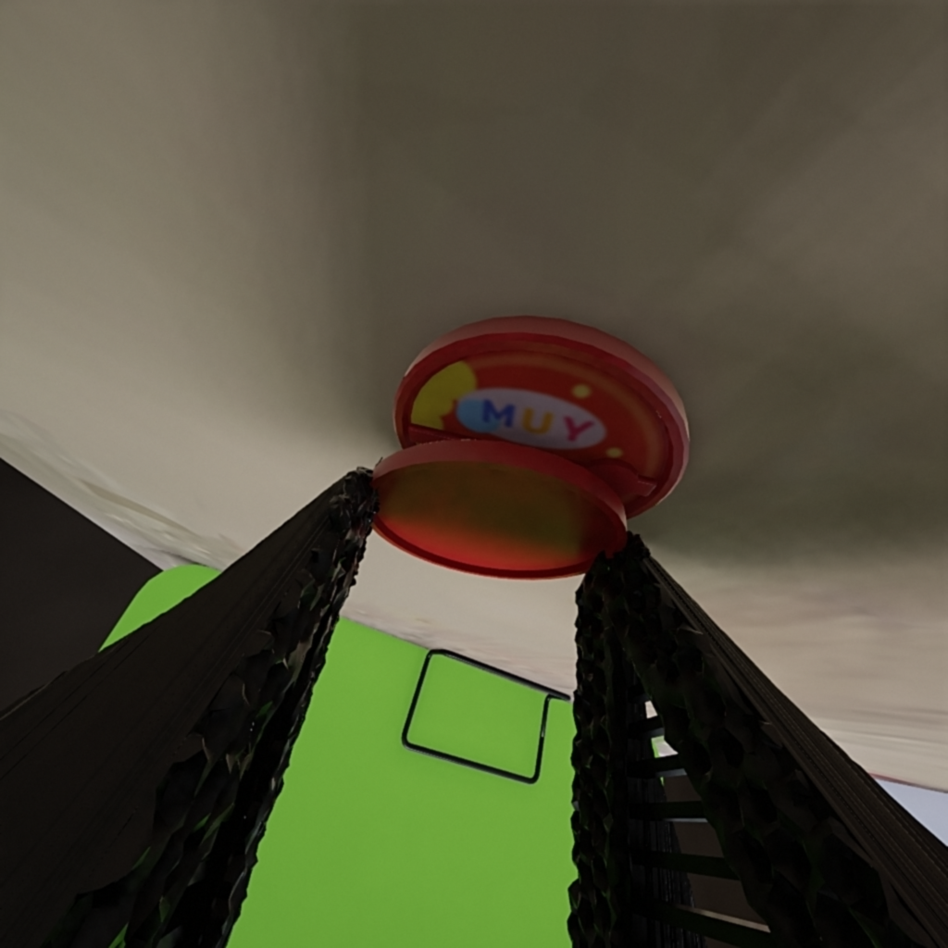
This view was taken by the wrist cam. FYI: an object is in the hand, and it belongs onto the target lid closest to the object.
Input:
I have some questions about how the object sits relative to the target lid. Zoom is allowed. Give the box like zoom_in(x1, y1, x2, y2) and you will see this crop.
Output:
zoom_in(240, 80, 790, 630)
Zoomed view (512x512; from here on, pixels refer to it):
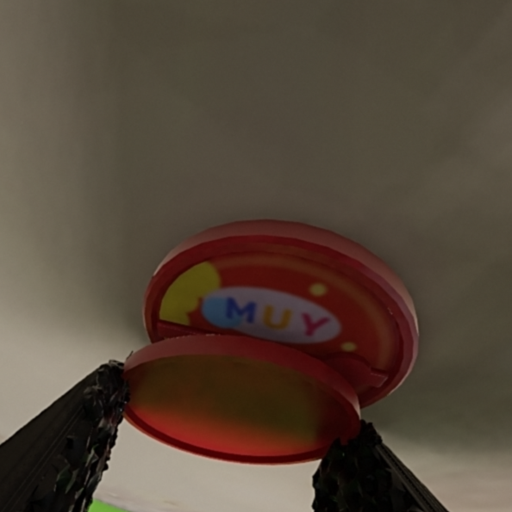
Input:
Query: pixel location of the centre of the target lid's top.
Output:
[265, 355]
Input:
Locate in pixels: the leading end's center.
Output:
[233, 406]
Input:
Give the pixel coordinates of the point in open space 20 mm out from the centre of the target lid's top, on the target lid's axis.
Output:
[242, 454]
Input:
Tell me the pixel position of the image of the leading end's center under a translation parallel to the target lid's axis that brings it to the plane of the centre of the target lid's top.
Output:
[239, 385]
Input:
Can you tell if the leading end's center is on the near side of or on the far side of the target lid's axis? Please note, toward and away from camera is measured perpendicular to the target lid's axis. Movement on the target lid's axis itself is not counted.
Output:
far side
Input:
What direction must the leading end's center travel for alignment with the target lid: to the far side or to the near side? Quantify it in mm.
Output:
near side, 13 mm
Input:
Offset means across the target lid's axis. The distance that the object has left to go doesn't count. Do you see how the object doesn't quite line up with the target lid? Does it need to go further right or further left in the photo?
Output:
It needs to go further right.
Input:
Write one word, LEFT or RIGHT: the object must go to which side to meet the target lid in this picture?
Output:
RIGHT
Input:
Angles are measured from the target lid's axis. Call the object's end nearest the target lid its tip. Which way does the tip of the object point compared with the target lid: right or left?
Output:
Left
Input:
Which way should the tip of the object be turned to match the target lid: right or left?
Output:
Right
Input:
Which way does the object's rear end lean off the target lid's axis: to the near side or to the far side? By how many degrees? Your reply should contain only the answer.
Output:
far side, 1 degree
